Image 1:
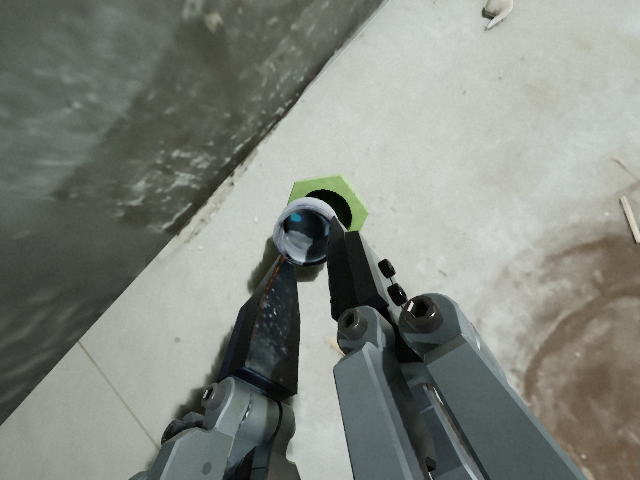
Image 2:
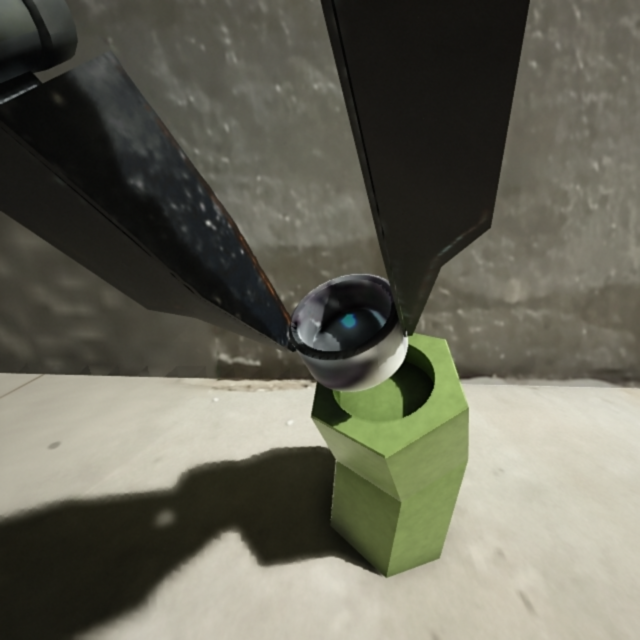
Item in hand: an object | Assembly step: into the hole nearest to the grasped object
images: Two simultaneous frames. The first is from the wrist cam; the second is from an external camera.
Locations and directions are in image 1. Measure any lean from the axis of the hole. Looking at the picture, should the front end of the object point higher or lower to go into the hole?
lower

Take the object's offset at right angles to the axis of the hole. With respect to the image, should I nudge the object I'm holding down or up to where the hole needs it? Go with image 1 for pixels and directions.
up

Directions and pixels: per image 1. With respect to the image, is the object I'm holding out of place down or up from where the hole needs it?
down

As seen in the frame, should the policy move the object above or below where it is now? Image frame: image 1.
Above

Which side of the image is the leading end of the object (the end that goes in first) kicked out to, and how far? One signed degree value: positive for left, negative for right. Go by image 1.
4°

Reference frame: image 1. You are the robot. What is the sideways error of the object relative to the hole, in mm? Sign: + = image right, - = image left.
-5.6 mm

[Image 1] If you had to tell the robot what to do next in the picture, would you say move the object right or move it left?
I'd say move it right.

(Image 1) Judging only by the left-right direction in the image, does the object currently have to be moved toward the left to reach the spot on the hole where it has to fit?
No
